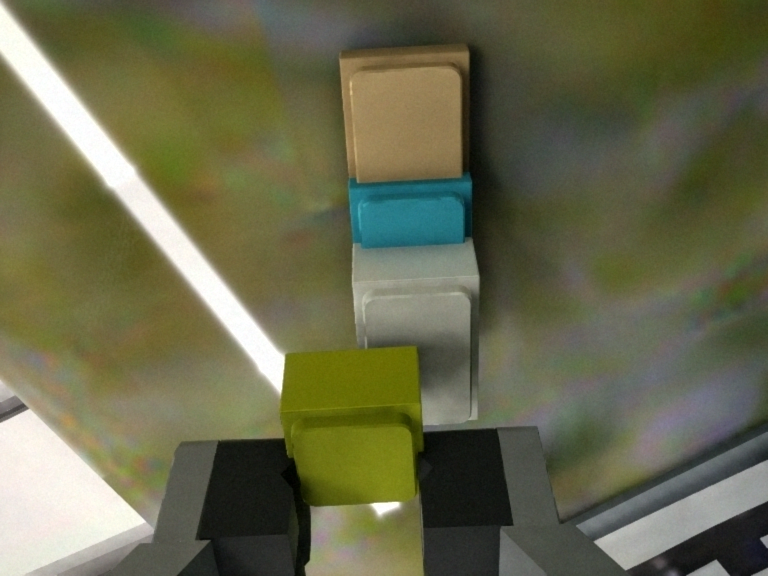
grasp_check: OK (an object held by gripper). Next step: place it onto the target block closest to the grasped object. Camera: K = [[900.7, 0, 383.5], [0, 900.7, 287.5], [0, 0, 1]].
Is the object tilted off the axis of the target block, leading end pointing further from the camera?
no
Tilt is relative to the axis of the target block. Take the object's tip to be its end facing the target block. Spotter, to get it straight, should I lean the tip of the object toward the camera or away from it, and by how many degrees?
Away from the camera, 5°
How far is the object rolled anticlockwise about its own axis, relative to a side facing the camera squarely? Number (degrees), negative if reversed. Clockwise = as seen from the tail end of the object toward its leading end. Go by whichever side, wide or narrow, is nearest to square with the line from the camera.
5
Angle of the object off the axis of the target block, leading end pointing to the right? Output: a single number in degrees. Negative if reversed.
0
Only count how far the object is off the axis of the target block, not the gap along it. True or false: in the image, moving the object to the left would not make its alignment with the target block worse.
False
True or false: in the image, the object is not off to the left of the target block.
False
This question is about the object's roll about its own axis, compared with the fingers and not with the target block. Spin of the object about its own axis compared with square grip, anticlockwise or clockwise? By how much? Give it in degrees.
1° anticlockwise
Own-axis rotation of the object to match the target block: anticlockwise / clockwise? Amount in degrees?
1° clockwise
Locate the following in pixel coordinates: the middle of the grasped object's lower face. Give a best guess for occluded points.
(356, 395)
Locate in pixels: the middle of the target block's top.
(419, 364)
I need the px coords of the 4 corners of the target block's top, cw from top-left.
(360, 297), (473, 292), (472, 424), (371, 429)
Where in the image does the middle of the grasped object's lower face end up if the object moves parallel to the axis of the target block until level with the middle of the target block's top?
(356, 367)
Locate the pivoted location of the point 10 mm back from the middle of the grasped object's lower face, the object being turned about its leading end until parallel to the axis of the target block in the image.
(356, 452)
